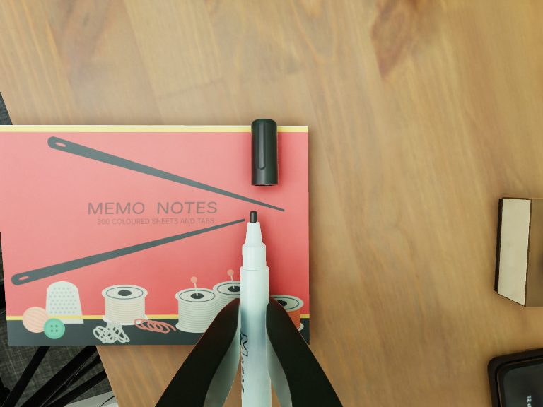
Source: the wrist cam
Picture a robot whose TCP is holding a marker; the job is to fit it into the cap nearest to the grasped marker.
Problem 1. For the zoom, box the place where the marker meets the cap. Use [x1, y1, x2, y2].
[190, 160, 290, 260]
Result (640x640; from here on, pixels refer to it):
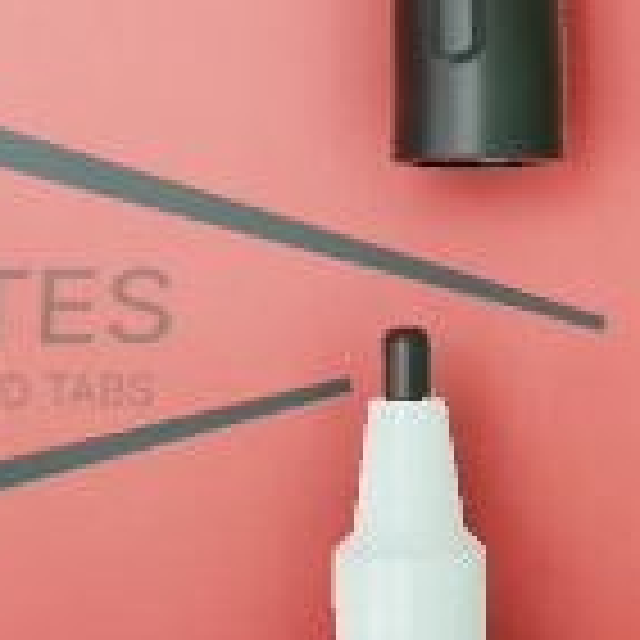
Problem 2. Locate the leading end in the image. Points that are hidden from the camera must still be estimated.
[405, 326]
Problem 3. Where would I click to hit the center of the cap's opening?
[479, 163]
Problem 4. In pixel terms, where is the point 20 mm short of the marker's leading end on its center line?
[409, 573]
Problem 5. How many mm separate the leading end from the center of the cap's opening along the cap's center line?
13.6 mm
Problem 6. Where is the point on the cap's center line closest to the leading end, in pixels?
[481, 320]
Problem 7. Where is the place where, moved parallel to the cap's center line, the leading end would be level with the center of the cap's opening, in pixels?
[403, 158]
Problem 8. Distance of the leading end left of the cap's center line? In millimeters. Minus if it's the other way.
6.2
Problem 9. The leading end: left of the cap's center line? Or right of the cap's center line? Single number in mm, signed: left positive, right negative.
6.2
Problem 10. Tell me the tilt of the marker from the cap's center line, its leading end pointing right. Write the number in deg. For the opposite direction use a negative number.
0
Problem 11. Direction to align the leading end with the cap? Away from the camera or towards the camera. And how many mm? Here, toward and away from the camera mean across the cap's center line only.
Can't tell exactly from this view: somewhere between 1.0 mm away and 29.0 mm away. A closer look or another angle would help.
